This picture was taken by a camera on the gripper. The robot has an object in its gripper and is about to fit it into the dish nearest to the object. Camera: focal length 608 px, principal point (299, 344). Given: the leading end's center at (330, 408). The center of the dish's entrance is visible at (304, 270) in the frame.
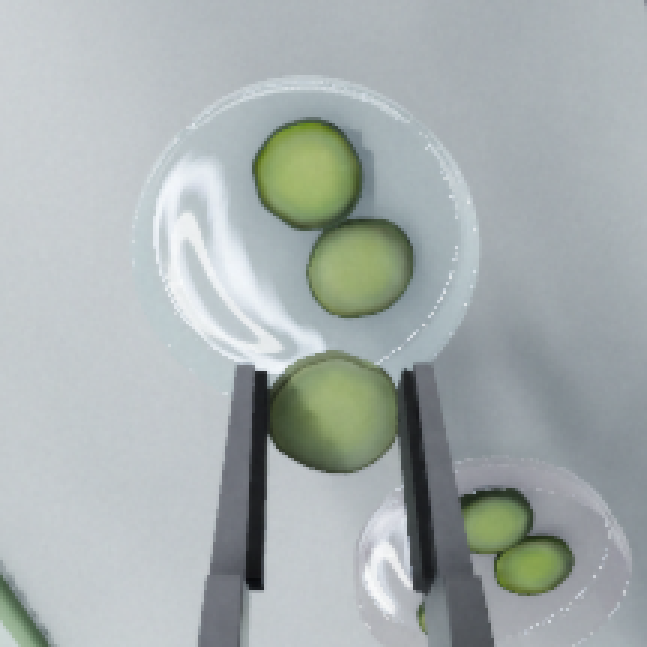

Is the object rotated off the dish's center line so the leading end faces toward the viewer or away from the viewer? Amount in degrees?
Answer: 10 degrees away
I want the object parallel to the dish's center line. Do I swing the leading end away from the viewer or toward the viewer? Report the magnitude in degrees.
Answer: 10 degrees toward
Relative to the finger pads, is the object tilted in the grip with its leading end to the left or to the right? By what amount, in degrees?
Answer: Unclear from this view: probably between 7 degrees left and 24 degrees right. A closer look or another angle would help.
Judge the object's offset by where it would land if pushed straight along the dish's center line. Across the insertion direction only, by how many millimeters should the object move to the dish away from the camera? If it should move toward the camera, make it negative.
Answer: -21.4 mm
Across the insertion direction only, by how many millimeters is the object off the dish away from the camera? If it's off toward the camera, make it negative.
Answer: +21.4 mm
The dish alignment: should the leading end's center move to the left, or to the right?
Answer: Left
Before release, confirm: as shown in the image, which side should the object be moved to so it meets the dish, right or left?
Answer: Left
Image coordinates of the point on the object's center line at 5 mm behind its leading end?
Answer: (331, 416)
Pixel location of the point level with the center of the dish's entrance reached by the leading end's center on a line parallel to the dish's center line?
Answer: (325, 337)
